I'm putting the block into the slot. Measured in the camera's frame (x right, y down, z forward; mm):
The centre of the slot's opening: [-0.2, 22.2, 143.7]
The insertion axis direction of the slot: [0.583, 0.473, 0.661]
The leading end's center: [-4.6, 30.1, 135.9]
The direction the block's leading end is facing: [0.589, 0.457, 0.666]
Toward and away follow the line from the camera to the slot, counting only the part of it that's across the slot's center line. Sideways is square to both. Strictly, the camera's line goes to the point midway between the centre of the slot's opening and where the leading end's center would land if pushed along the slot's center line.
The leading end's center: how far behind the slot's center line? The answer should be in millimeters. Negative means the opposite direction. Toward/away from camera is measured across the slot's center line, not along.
-5

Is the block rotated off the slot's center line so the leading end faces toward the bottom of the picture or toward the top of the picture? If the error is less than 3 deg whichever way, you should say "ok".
ok

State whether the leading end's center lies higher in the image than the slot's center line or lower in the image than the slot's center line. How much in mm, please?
lower, 10 mm
